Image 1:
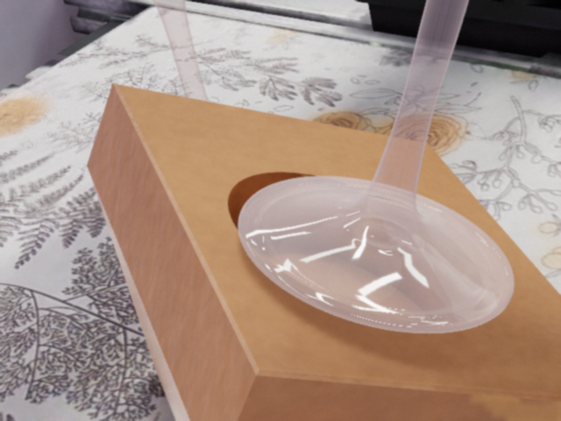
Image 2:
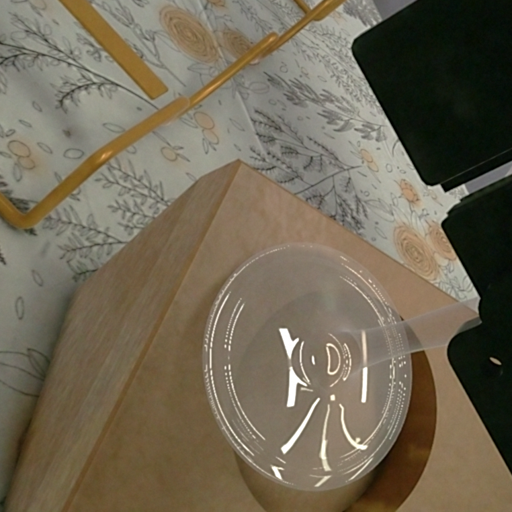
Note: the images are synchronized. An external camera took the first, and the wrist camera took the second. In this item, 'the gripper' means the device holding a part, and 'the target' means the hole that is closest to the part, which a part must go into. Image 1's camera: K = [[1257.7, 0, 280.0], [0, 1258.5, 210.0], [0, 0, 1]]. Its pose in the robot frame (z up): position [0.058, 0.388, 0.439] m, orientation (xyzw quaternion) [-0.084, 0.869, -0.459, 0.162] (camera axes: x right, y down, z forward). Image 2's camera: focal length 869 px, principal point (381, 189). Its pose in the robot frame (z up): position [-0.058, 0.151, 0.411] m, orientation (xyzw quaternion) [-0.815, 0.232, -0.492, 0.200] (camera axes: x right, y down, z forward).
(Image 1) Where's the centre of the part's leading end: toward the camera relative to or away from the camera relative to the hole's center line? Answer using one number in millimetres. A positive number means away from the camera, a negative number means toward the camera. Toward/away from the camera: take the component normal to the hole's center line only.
-19.4
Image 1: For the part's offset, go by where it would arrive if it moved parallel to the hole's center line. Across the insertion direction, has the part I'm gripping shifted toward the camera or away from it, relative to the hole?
It has shifted toward the camera.
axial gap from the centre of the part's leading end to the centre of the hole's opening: 8.0 mm
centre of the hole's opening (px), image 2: (341, 409)
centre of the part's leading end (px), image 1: (375, 252)
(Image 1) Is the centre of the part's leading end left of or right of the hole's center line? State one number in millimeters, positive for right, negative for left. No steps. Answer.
5.2
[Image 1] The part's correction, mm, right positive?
-5.2 mm
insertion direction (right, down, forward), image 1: [-0.33, 0.85, 0.41]
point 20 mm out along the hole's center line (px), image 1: (385, 176)
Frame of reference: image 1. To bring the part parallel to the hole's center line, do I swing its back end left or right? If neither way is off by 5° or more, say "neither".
right
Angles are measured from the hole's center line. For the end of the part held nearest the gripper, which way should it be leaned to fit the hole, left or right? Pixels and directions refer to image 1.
right
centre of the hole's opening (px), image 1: (357, 242)
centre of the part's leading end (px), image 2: (312, 361)
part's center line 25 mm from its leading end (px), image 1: (401, 164)
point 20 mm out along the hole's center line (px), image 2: (378, 411)
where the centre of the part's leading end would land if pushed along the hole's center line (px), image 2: (299, 362)
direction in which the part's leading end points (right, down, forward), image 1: [-0.21, 0.86, 0.47]
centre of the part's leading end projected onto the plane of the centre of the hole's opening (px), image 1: (363, 279)
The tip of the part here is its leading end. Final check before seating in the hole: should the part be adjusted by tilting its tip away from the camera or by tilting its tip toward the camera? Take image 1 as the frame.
It should be adjusted by tilting its tip 5° toward the camera.
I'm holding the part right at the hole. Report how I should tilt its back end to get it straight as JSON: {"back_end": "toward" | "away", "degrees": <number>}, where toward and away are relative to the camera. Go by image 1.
{"back_end": "away", "degrees": 5}
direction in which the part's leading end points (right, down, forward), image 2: [-0.60, 0.29, 0.74]
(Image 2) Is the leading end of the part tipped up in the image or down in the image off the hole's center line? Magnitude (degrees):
7° down
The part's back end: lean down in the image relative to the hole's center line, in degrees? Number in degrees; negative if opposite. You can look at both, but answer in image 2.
-7
